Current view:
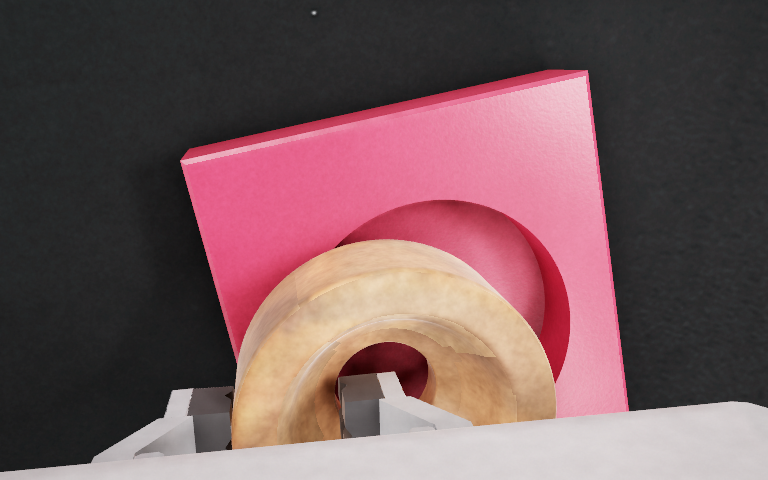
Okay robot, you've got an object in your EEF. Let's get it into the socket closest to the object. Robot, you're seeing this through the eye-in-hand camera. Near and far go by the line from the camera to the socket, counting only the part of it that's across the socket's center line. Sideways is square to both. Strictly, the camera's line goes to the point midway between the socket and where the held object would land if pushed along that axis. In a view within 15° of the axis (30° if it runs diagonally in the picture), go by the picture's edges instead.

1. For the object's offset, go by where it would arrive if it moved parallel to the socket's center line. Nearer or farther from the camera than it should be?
farther

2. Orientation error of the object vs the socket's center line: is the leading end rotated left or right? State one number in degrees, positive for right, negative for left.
1

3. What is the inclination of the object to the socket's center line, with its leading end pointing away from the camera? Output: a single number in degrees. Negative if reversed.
1

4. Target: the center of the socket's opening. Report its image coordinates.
(436, 339)

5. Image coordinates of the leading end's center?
(380, 375)

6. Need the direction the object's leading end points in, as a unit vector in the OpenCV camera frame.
[-0.16, -0.23, 0.96]

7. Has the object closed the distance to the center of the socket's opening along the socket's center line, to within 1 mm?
yes

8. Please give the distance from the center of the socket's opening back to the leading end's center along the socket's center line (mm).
0.8 mm

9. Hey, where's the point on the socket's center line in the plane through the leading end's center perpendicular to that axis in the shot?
(437, 340)

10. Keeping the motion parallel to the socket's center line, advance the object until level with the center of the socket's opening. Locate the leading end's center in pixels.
(380, 373)
